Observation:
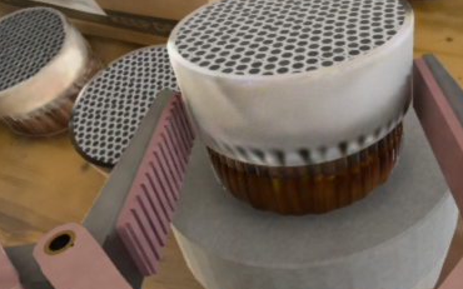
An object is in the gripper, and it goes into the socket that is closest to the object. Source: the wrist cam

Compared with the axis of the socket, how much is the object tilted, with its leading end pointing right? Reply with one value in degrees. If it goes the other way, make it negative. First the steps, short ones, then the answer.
Leading end at (307, 146)
50 mm back along its center line: (291, 35)
If it were straight, that would be at (289, 34)
The difference has a component of 1.9 px right
At about 2.88 px/mm, that's 1.9 / 2.88 = 0.7 mm
Its tail end leans asin(0.7 / 50) = 1° that way, so its leading end points left
So: -1
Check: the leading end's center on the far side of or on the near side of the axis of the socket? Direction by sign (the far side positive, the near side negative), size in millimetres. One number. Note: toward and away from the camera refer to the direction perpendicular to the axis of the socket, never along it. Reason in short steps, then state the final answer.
Leading end at (307, 146), socket at (307, 139)
Gap along the axis ≈ 2.5 mm
Pushed straight in, it lands at (308, 151)
Its miss has a component of 12.2 px to the near side
Scale that way ≈ 1.47 px/mm
Offset = 12.2 / 1.47 = 8.3 mm
So: -8.3
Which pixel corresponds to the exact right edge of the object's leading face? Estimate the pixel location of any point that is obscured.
(397, 132)
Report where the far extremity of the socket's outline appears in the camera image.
(299, 90)
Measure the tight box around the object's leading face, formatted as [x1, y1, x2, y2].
[217, 96, 399, 217]
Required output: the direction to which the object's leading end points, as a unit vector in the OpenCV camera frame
[0.11, 0.83, 0.54]
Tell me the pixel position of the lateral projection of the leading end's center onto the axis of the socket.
(306, 134)
